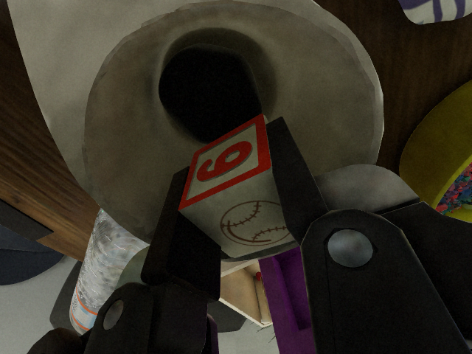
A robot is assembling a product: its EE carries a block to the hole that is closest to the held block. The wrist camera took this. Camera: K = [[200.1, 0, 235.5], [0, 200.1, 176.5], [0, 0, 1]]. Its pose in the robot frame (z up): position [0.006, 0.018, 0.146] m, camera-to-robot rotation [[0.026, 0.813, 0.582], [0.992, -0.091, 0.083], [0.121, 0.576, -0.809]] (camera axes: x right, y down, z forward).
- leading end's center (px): (266, 212)
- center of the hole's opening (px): (314, 273)
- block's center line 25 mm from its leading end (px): (230, 168)
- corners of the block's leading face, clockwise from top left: (234, 198), (295, 172), (316, 234), (232, 259)
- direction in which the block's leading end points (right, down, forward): [0.54, 0.64, 0.54]
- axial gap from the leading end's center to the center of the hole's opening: 39.9 mm
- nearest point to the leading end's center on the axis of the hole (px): (278, 227)
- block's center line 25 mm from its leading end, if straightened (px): (230, 167)
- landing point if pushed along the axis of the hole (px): (302, 258)
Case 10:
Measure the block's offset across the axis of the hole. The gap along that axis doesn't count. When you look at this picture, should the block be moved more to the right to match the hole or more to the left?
right
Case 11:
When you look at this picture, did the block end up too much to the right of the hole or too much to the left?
left
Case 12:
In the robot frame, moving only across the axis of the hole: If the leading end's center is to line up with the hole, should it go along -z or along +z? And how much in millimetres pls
+z, 8.7 mm
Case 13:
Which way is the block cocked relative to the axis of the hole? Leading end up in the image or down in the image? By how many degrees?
0 degrees
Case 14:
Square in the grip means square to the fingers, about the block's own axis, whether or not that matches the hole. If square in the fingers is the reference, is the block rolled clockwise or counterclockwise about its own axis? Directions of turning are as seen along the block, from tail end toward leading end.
clockwise
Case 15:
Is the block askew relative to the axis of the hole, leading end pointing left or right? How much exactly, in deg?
right, 1 degree
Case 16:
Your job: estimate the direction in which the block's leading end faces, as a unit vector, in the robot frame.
[0.85, 0.52, 0.00]
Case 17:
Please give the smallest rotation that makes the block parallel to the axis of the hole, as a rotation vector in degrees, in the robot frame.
[0, 0, -1]
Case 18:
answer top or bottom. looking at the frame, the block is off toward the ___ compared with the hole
top
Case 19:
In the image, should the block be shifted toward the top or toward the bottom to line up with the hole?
Toward the bottom
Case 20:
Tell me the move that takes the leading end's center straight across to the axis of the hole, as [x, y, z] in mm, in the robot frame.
[-1.1, 1.9, 8.7]
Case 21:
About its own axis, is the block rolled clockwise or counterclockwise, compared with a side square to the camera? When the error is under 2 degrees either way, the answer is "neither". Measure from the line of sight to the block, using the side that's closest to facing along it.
clockwise
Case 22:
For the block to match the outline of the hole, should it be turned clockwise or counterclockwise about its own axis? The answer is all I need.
counterclockwise
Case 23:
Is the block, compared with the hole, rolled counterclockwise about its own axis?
no
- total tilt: 1 degree
